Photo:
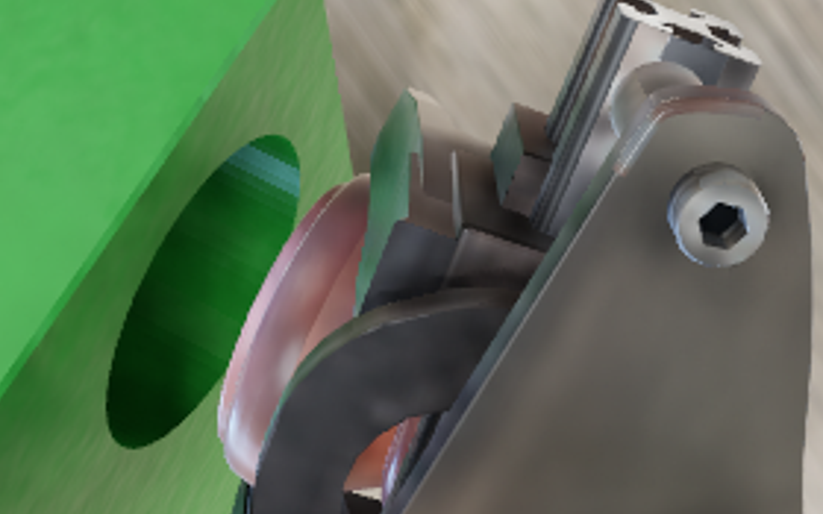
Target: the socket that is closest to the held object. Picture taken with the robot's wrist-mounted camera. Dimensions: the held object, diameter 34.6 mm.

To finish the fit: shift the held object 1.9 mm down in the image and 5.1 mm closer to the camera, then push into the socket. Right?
No. That move goes the wrong way. Swing the held object's back end 4 deg closer to the camera, pivoting on its leading end. Move the held object 1.9 mm down in the image and 5.1 mm farther from the camera. Then push it straight in.
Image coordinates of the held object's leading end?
[286, 313]
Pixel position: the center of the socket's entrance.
[209, 293]
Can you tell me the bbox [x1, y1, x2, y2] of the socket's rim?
[106, 134, 300, 448]
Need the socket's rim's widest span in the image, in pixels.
348
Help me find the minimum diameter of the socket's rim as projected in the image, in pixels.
120
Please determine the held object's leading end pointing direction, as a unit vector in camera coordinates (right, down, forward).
[-0.89, -0.42, 0.16]
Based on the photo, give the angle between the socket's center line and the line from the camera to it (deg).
70
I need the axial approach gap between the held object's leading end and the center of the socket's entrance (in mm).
10.2
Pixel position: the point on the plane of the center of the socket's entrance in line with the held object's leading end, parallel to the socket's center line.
[202, 270]
